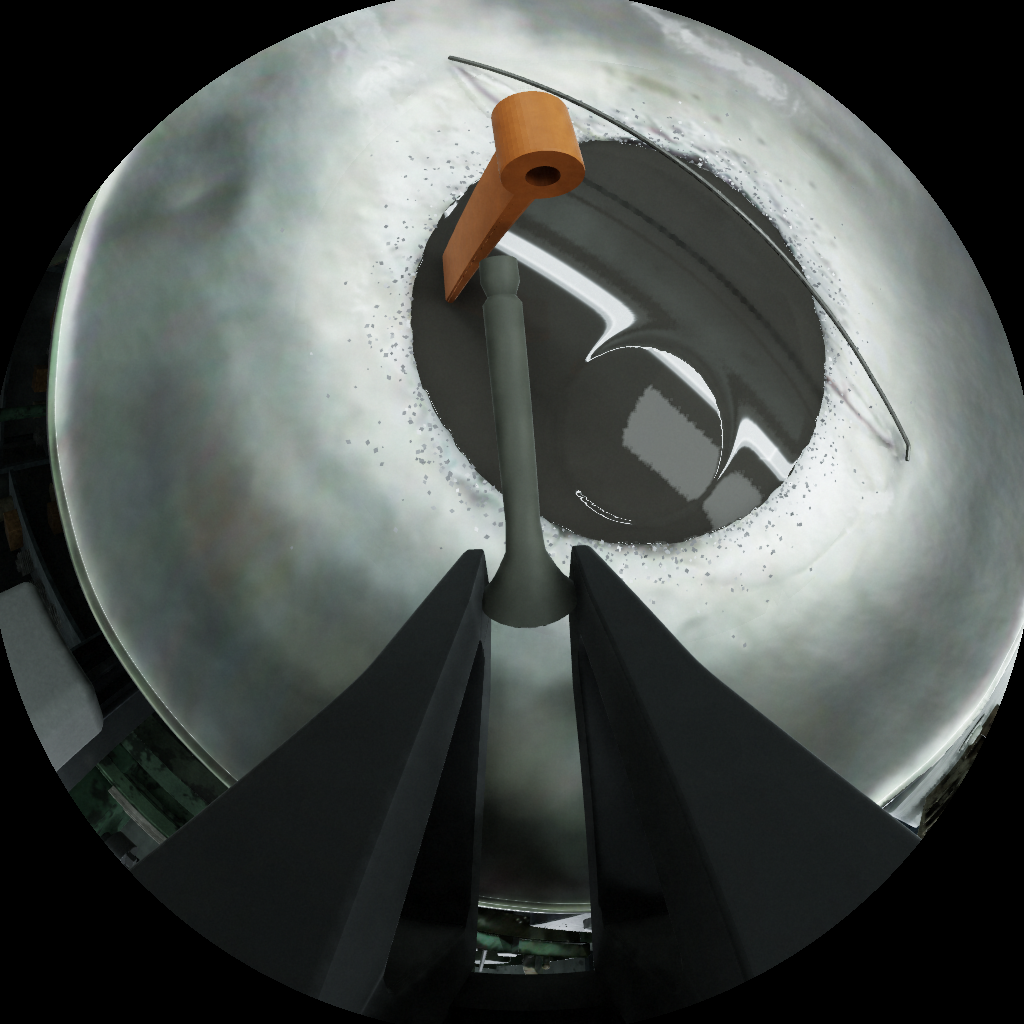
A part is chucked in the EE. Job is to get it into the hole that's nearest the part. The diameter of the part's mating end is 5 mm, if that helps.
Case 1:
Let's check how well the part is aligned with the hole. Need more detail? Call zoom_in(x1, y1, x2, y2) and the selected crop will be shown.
zoom_in(200, 0, 780, 580)
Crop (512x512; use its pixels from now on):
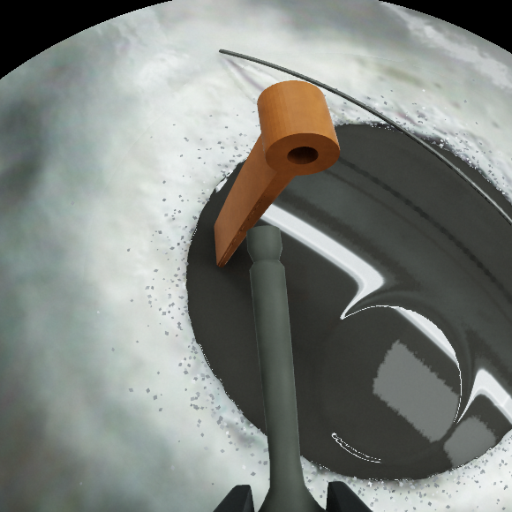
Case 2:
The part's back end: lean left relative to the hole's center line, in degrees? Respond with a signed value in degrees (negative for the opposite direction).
+1
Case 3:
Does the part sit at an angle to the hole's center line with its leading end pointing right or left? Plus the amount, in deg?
1° right
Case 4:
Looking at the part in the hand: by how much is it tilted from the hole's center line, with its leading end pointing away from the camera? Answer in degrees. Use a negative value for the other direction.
-10
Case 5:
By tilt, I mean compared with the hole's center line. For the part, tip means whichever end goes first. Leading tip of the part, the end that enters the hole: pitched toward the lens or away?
Toward the lens
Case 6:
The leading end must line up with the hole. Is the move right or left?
Right
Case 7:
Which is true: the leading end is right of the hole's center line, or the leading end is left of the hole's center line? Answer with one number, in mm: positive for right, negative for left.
-8.2
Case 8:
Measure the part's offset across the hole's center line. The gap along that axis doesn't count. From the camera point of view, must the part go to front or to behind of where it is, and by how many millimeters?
To behind, 9.9 mm
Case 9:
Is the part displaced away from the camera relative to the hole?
No
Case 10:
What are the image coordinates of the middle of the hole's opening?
(302, 155)
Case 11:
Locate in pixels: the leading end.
(263, 230)
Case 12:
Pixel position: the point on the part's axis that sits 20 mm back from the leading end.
(276, 361)
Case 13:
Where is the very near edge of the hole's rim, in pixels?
(302, 146)
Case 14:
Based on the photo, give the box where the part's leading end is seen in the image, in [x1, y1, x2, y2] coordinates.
[246, 225, 280, 235]
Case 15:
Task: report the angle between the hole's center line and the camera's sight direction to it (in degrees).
50
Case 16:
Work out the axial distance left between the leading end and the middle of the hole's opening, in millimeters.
22.2
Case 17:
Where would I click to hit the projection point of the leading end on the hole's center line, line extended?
(319, 249)
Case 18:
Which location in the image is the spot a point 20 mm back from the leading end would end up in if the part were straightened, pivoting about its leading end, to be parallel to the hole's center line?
(277, 362)
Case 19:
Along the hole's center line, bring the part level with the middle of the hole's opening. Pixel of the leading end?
(251, 129)
